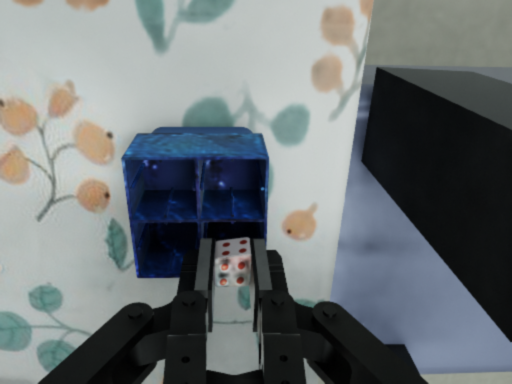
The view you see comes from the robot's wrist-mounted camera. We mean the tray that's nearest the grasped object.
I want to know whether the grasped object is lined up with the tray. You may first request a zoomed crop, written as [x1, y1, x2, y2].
[160, 190, 270, 300]
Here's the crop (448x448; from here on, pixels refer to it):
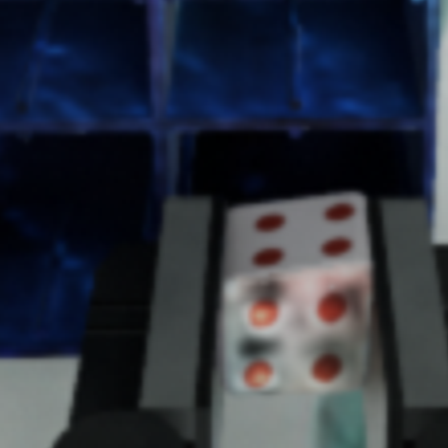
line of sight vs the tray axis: 31.3°
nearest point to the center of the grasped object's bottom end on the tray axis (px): (296, 253)
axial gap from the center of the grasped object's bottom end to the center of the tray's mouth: 2.6 mm
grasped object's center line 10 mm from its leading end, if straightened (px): (297, 300)
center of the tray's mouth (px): (296, 241)
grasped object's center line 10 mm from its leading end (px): (297, 301)
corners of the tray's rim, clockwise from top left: (166, 131), (424, 128), (417, 343), (173, 348)
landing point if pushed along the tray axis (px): (295, 240)
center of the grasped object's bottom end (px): (295, 251)
